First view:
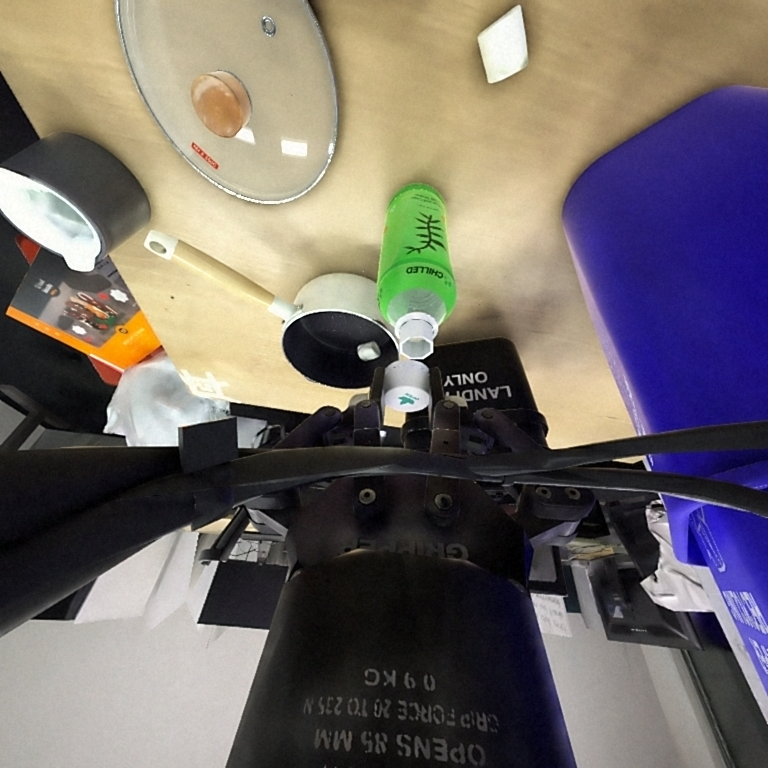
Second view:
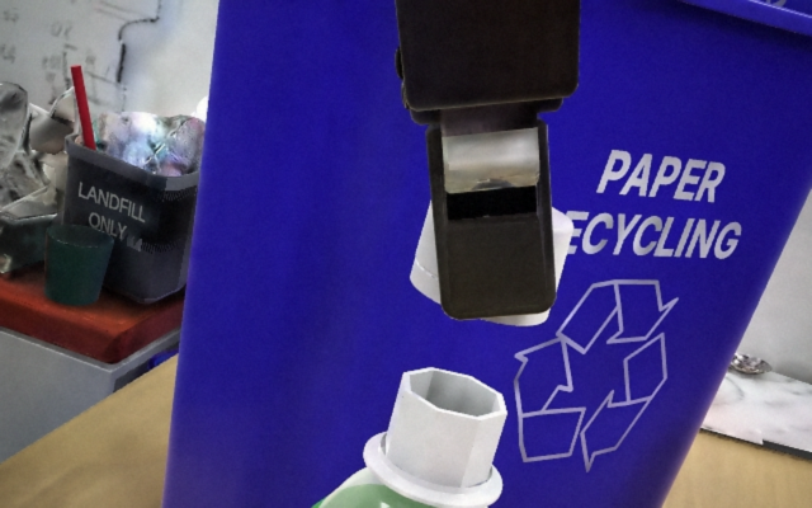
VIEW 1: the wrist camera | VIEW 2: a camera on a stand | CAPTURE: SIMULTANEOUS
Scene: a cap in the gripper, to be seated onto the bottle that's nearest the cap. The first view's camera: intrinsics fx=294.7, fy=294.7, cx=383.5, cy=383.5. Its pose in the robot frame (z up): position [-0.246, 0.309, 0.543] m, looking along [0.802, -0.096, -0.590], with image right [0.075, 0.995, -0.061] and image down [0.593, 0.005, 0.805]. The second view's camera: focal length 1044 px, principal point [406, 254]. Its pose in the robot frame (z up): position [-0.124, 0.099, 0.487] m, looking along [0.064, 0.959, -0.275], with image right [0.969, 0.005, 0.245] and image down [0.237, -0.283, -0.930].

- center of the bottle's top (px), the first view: [416, 348]
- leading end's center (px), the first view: [407, 374]
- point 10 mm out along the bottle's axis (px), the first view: [416, 358]
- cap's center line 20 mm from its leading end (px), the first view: [406, 399]
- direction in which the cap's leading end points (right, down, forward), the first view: [0.05, -0.81, 0.58]
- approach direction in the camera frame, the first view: [0.06, -0.81, 0.59]
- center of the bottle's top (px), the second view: [454, 392]
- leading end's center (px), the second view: [478, 296]
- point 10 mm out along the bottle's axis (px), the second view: [466, 351]
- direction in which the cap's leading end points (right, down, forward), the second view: [-0.25, 0.93, 0.27]
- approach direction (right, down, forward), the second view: [-0.25, 0.93, 0.28]
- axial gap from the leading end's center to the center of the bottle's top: 24.7 mm
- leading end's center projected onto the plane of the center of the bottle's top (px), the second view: [448, 402]
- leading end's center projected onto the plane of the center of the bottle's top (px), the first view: [407, 346]

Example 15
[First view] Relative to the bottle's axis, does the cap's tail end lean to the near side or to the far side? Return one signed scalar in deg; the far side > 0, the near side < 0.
1

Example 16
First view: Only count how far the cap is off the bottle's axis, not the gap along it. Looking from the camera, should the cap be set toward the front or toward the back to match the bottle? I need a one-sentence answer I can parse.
It should be set toward the back.
